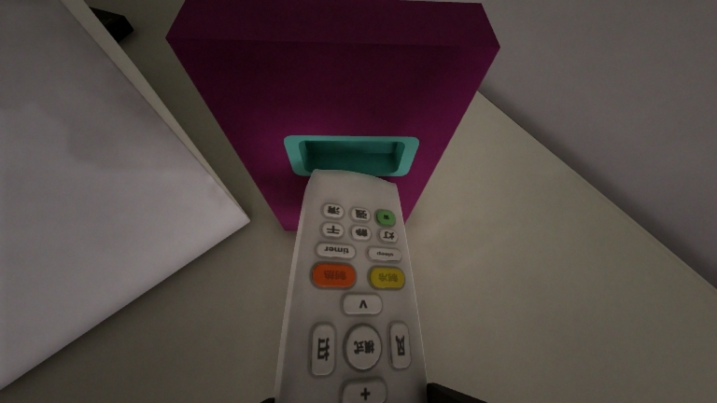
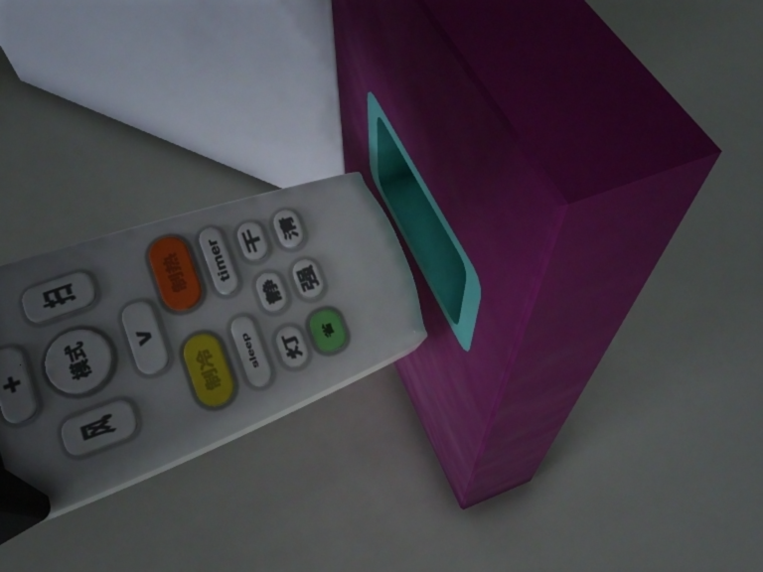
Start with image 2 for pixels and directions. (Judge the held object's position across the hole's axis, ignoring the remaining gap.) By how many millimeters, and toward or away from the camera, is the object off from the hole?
10.3 mm away from the camera.

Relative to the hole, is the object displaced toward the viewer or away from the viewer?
Away from the viewer

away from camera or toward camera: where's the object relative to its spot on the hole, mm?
away from camera, 10.3 mm

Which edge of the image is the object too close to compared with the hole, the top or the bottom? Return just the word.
bottom

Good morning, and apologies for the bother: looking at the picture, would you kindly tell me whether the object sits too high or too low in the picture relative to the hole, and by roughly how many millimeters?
Too low, by 6.6 mm

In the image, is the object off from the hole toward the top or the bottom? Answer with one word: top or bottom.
bottom
